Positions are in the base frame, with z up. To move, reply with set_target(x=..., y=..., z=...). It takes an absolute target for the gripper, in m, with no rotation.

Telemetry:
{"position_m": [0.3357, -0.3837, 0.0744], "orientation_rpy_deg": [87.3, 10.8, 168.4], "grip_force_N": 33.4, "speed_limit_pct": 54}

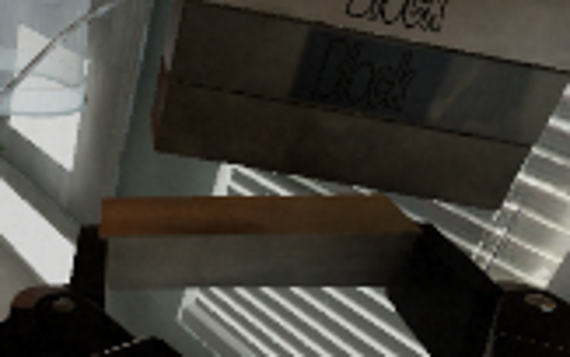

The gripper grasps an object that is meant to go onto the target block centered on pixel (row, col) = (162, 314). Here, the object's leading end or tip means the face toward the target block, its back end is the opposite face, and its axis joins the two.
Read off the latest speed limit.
54%
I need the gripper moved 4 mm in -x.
set_target(x=0.3317, y=-0.3837, z=0.0744)
